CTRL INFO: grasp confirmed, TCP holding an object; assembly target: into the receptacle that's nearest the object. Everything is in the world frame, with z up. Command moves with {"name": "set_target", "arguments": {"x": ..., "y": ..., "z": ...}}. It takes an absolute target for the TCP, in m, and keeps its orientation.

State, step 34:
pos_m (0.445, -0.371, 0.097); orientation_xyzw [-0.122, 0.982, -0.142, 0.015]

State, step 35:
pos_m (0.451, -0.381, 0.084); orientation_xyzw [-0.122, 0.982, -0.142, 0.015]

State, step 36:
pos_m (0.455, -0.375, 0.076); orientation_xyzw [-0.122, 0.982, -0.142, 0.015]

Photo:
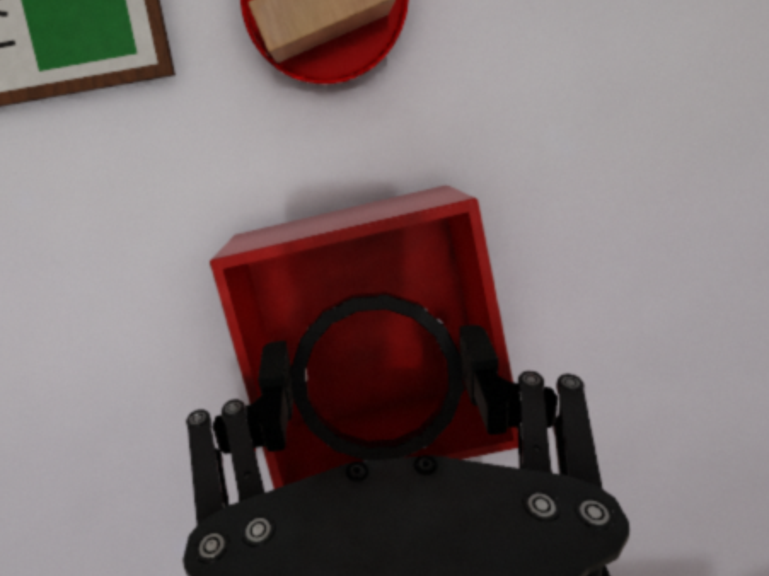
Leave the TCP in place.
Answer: {"name": "set_target", "arguments": {"x": 0.455, "y": -0.375, "z": 0.076}}
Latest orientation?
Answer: [-0.122, 0.982, -0.142, 0.015]
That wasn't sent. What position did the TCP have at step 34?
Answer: (0.445, -0.371, 0.097)
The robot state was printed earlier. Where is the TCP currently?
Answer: (0.455, -0.375, 0.076)
